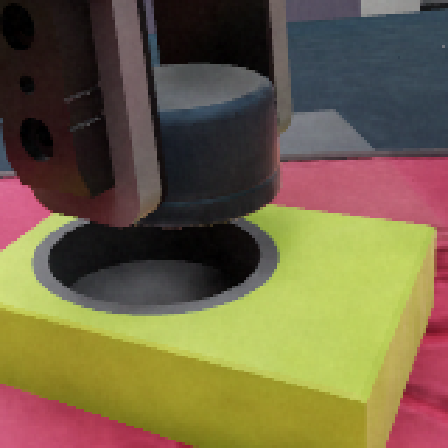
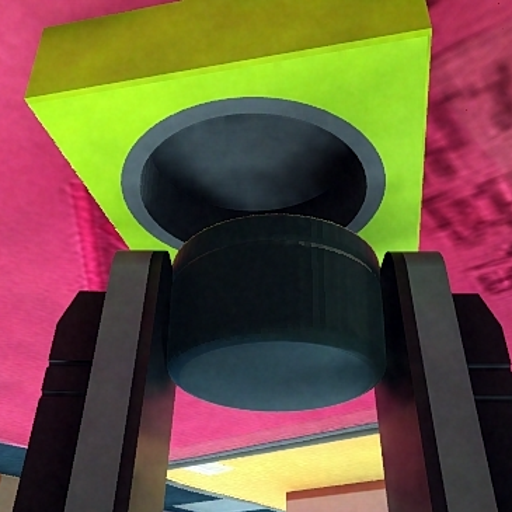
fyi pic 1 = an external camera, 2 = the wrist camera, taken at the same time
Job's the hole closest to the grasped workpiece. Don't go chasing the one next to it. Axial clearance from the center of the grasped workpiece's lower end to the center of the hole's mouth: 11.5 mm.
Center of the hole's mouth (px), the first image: (151, 252)
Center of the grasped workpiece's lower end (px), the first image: (180, 187)
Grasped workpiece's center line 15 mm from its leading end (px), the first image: (174, 101)
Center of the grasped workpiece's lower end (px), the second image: (275, 273)
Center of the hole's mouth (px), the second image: (253, 197)
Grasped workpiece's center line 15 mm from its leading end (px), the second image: (275, 363)
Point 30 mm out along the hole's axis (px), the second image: (252, 375)
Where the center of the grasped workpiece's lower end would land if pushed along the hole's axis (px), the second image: (273, 213)
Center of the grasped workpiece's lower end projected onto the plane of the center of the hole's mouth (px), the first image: (184, 250)
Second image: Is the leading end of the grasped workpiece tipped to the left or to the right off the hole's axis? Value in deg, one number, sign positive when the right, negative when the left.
1
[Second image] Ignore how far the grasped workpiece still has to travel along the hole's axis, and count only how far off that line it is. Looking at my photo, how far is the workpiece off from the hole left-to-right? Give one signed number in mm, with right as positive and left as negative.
+3.3 mm
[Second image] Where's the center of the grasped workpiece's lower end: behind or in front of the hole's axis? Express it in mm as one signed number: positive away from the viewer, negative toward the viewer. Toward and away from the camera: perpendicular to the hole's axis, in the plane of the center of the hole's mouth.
4.4
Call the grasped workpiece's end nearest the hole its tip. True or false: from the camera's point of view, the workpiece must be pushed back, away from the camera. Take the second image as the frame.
False
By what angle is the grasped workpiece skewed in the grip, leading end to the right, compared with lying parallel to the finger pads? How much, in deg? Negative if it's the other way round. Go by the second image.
0
